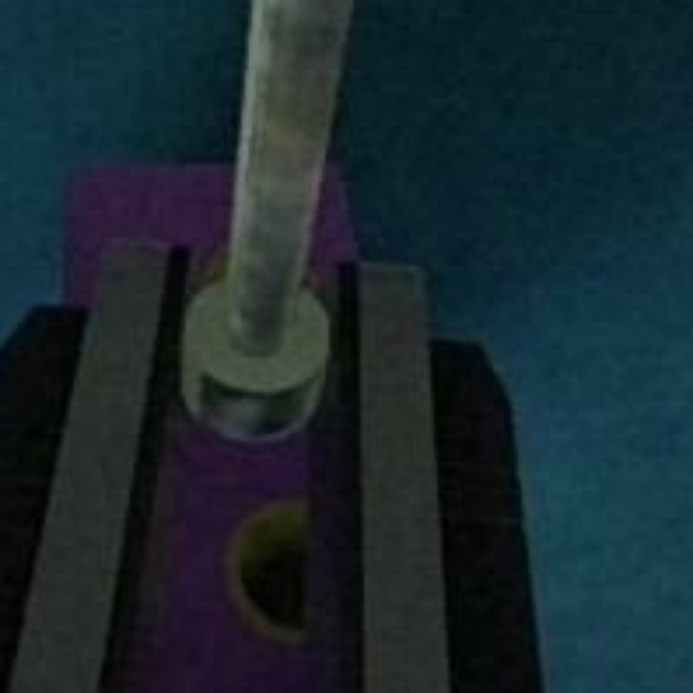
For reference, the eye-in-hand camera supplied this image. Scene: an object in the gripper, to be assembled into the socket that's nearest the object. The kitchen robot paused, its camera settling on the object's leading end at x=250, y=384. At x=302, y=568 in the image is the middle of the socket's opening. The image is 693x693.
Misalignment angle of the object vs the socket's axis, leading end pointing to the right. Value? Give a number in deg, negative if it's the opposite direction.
0

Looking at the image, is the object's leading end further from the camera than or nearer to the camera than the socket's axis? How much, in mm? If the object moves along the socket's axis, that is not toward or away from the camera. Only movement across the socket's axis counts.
2 mm nearer

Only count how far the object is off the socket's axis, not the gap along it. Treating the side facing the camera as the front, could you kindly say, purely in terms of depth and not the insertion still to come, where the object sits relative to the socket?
In front of it

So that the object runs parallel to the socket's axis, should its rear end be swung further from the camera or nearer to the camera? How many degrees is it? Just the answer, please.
0°
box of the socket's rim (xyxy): [239, 511, 364, 629]
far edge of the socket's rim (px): x=312, y=512
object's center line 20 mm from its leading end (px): x=273, y=219
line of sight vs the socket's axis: 26°
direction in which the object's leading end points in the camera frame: [-0.09, 0.64, 0.76]
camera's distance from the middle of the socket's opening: 12.0 cm
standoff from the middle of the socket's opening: 37 mm
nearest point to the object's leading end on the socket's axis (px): x=353, y=382
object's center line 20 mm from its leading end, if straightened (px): x=273, y=221
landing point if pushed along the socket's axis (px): x=224, y=571
